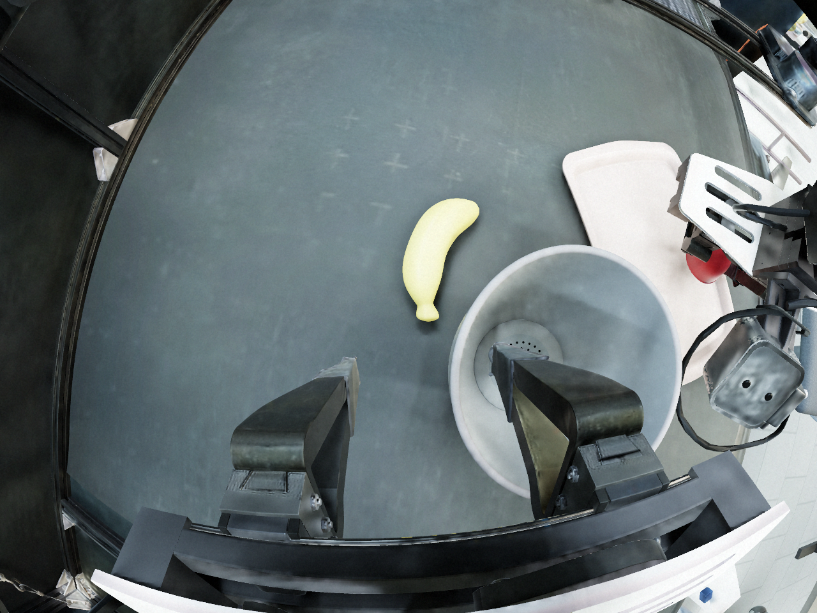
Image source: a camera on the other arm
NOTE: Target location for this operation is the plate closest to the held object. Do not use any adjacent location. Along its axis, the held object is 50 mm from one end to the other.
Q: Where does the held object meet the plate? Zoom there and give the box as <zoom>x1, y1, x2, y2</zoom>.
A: <zoom>400, 90, 800, 490</zoom>
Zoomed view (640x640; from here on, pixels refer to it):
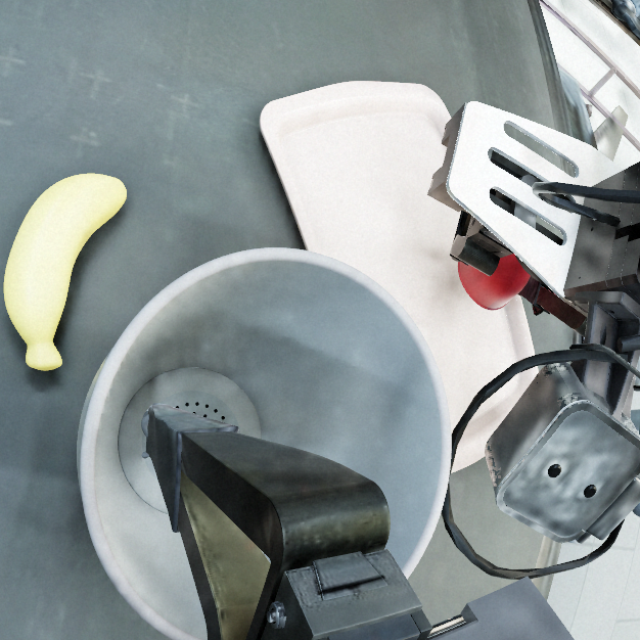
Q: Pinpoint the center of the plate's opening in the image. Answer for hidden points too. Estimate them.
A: (429, 262)
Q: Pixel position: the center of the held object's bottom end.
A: (484, 273)
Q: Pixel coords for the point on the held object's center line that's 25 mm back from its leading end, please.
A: (506, 257)
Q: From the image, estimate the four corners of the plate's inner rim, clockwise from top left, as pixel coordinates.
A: (263, 112), (436, 90), (542, 397), (384, 485)
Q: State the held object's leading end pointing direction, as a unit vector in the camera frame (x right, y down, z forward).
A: [0.25, 0.23, 0.94]
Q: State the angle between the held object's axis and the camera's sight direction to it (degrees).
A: 38°
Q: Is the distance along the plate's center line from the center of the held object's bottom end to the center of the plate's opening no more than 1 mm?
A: No
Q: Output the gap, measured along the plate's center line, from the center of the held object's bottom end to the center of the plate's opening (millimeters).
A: 11.8 mm
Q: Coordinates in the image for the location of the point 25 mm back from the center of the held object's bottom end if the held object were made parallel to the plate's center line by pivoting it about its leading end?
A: (514, 263)
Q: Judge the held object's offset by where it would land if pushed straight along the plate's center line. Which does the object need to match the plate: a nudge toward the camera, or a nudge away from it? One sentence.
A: It needs a nudge toward the camera.
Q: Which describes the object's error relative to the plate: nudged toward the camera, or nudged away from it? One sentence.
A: It's nudged away from the camera.
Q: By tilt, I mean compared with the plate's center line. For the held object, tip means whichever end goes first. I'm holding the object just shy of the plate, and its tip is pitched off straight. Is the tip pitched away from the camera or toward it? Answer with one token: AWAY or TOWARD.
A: AWAY
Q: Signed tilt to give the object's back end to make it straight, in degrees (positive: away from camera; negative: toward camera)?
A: +11°
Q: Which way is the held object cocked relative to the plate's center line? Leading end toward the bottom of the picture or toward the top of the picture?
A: Down
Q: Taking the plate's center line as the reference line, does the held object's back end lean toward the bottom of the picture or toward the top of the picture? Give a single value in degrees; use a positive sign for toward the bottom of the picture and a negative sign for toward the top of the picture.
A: -10
